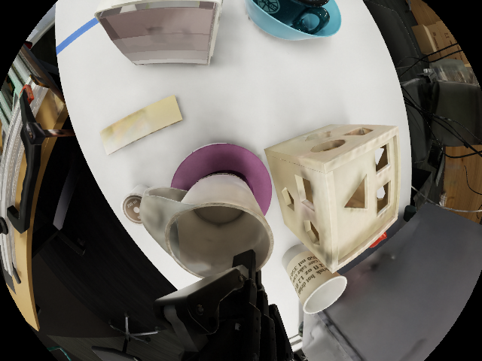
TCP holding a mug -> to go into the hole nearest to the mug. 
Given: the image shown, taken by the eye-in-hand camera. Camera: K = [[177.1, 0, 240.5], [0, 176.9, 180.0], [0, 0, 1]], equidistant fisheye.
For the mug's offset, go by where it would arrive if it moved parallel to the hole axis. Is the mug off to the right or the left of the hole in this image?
The left
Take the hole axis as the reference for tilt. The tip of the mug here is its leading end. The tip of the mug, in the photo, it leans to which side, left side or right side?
right
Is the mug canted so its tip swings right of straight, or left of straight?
Right
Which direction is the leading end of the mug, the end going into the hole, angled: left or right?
right
